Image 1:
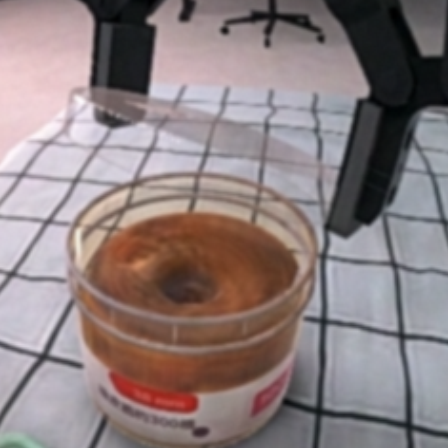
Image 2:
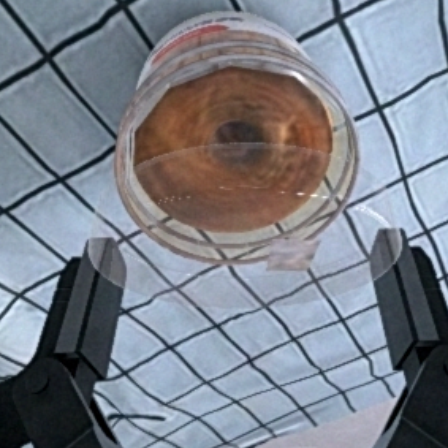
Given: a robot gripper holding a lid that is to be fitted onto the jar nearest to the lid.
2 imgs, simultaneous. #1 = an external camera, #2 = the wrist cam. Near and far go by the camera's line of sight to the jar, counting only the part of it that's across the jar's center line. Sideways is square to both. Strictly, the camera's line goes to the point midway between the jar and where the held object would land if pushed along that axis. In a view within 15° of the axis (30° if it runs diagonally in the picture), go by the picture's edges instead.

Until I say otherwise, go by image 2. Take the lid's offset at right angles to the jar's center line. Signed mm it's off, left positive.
1.2 mm
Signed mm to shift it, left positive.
-1.2 mm
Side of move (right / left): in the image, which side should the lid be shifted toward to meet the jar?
Right
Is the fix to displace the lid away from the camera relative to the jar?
No
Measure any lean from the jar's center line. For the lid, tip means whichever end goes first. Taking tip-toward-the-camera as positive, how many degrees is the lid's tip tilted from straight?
23.3 degrees
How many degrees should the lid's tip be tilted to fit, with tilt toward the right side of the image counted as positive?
-7.3°
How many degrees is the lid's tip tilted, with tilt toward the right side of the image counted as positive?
7.3°
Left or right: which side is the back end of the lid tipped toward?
Left
